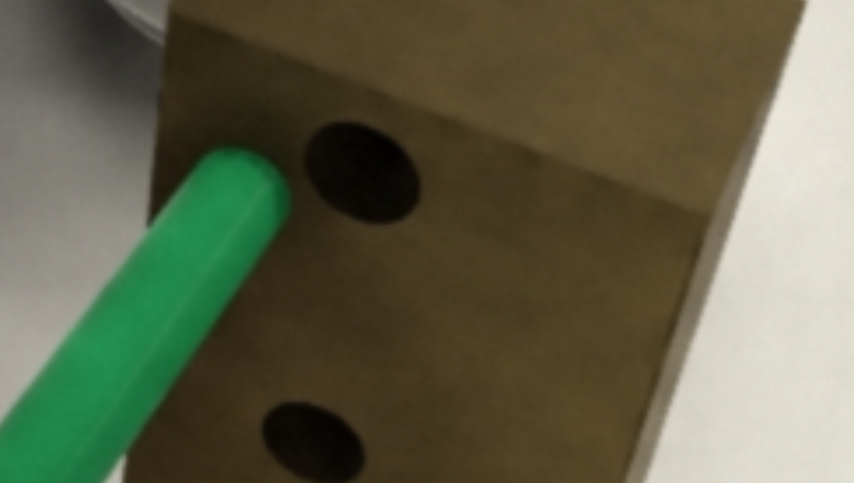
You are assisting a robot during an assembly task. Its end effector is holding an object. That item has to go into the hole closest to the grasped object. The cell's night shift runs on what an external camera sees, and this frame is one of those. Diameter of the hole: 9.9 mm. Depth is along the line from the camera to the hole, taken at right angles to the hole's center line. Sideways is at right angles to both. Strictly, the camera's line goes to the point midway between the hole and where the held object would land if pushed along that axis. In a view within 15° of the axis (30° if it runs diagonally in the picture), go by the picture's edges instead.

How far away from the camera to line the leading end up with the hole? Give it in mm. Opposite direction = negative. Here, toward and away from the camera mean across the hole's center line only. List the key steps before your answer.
Leading end at (242, 191), hole at (362, 174)
Gap along the axis ≈ 3.4 mm
Pushed straight in, it lands at (259, 168)
Its miss has a component of 53.9 px away from the camera
Scale that way ≈ 9.07 px/mm
Offset = 53.9 / 9.07 = 5.9 mm
Final answer: -5.9
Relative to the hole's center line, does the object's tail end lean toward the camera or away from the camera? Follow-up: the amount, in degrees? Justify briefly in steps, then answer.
If it were straight, the object would be seen about 44° from end-on
It's seen about 38° from end-on
Its tail end leans 44 - 38 = 6° toward the camera, so its leading end points away from the camera
Final answer: toward, 6 degrees
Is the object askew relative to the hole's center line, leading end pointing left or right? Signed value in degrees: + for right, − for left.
-1
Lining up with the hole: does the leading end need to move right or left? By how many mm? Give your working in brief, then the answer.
Leading end at (242, 191), hole at (362, 174)
Gap along the axis ≈ 3.4 mm
Pushed straight in, it lands at (259, 168)
Its miss has a component of 87.6 px left
Scale that way ≈ 12.7 px/mm
Offset = 87.6 / 12.7 = 6.9 mm
Final answer: right, 6.9 mm
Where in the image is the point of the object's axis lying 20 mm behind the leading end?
(146, 326)
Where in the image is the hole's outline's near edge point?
(389, 136)
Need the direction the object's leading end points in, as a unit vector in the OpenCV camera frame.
[0.13, -0.60, 0.79]
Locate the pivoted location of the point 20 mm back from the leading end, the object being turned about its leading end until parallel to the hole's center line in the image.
(132, 341)
